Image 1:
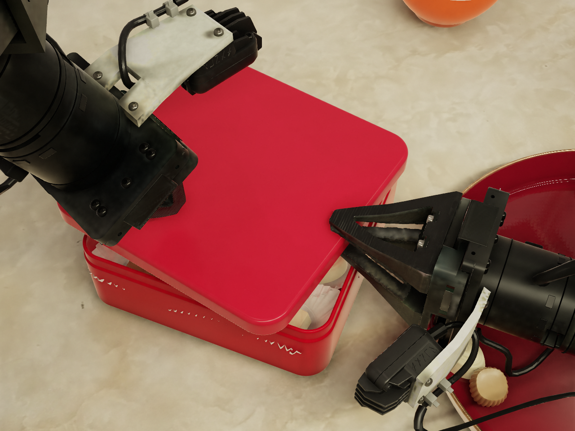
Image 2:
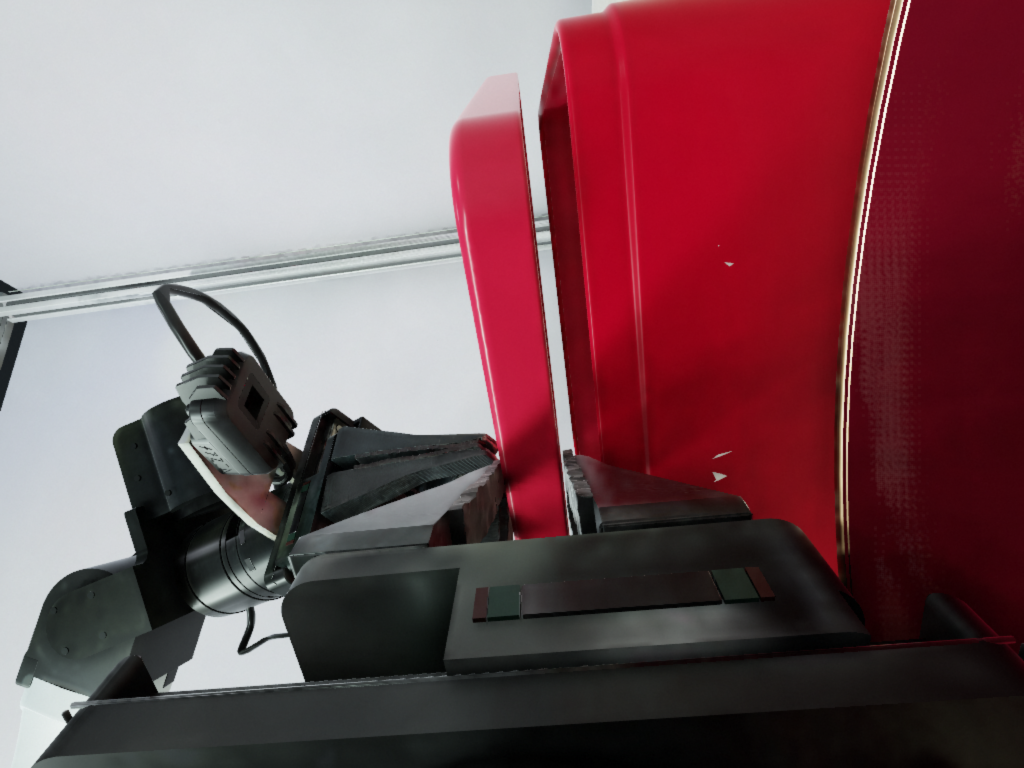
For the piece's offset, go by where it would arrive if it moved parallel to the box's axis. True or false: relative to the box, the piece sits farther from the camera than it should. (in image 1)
True
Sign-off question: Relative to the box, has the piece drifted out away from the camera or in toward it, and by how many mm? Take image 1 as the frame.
Out away from the camera, 2.0 mm
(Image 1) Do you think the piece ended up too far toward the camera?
No
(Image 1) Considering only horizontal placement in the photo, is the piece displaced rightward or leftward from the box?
It's displaced leftward.
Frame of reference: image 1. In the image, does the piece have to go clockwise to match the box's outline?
No.
